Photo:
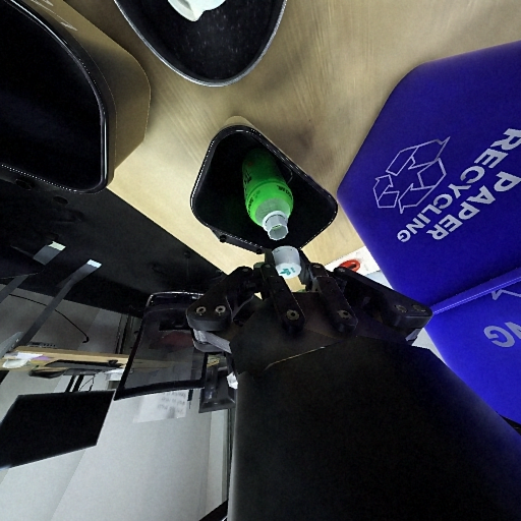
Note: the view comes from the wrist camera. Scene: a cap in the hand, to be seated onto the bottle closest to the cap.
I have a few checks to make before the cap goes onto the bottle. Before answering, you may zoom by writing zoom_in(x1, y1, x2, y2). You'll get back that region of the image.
zoom_in(240, 180, 350, 290)
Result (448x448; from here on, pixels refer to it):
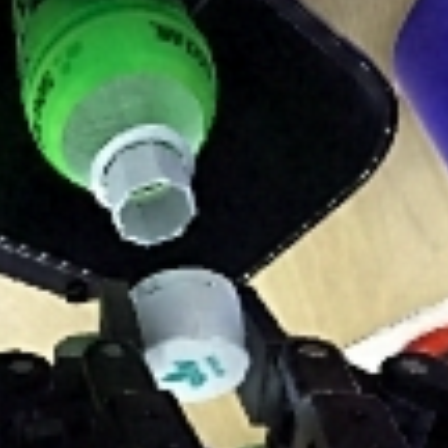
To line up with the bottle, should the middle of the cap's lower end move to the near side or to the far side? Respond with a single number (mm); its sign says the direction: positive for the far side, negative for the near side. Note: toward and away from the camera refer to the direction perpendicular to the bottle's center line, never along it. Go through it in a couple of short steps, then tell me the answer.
Leading end at [179, 305], bottle at [154, 213]
Gap along the axis ≈ 30.9 mm
Pushed straight on, it lands at [156, 227]
Its miss has a component of 13.6 px to the far side
Scale that way ≈ 2.6 px/mm
Offset = 13.6 / 2.6 = 5.2 mm
Answer: -5.2
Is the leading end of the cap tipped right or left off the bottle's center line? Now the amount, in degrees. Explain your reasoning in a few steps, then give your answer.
Leading end at [179, 305]
20 mm back along its center line: [188, 370]
If it were straight, that would be at [197, 367]
The difference has a component of 9.4 px left
At about 4.23 px/mm, that's 9.4 / 4.23 = 2.2 mm
Its tail end leans asin(2.2 / 20) = 6° that way, so its leading end points right
Answer: 6 deg right
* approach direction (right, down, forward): [-0.12, -0.76, 0.64]
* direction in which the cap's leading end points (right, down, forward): [-0.02, -0.80, 0.60]
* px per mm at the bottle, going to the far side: 2.7
